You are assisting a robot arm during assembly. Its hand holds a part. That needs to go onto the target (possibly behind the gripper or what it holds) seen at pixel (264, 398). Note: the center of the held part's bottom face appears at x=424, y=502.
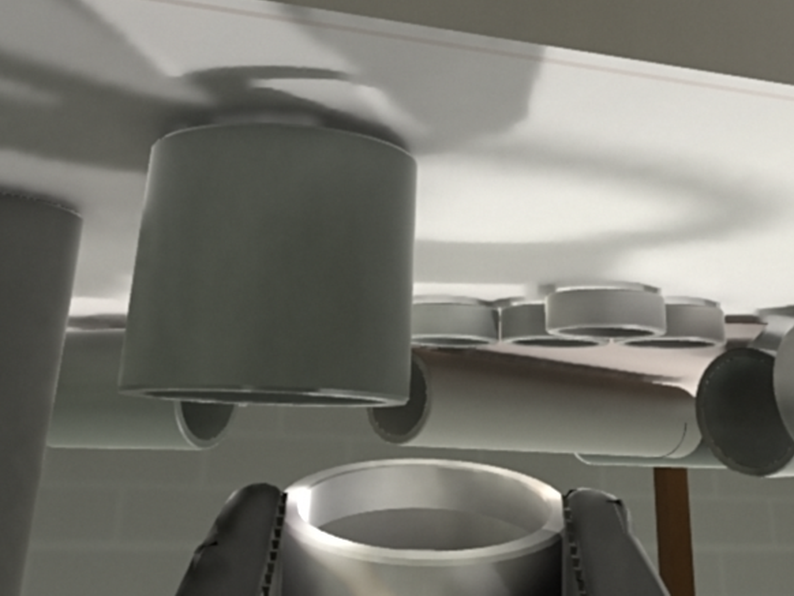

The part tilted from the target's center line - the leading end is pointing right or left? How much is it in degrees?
left, 1°

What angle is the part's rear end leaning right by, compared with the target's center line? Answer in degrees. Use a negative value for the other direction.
+1

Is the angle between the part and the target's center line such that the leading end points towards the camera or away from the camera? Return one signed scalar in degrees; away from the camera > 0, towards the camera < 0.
-16

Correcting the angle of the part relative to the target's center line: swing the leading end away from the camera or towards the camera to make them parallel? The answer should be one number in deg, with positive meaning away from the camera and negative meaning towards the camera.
+16

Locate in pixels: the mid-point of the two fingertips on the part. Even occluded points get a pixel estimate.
x=422, y=537

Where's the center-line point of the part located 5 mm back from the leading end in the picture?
x=422, y=564

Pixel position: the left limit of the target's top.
x=116, y=393

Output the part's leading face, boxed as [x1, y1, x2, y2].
[274, 458, 574, 560]

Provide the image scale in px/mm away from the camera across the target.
0.9

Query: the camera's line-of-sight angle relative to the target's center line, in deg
88°

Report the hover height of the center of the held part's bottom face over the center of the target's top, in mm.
7.9 mm

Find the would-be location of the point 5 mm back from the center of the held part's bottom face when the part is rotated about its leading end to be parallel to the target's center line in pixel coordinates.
x=422, y=568

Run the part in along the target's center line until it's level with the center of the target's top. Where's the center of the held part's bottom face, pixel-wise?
x=427, y=404

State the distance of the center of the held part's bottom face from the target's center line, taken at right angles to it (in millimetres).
14.7 mm
